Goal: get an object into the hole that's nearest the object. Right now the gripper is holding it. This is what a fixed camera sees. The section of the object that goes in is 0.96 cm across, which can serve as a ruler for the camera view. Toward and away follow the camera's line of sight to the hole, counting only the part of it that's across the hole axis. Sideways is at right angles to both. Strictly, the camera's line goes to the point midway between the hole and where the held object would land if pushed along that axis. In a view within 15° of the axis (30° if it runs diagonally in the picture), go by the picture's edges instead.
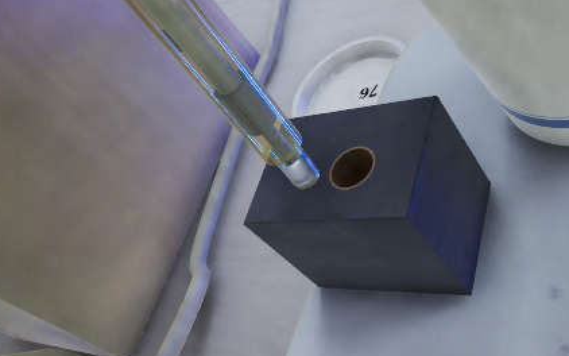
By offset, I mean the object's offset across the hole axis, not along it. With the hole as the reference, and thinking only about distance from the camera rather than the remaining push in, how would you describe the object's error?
Closer to the camera than the target
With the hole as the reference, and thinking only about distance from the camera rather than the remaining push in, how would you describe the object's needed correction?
Further from the camera
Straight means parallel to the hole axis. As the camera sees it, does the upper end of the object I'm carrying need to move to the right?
No
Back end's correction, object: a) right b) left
b
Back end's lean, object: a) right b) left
a
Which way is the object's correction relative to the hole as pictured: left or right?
Right
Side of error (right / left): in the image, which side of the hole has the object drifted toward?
Left
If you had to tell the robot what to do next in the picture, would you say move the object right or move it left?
I'd say move it right.
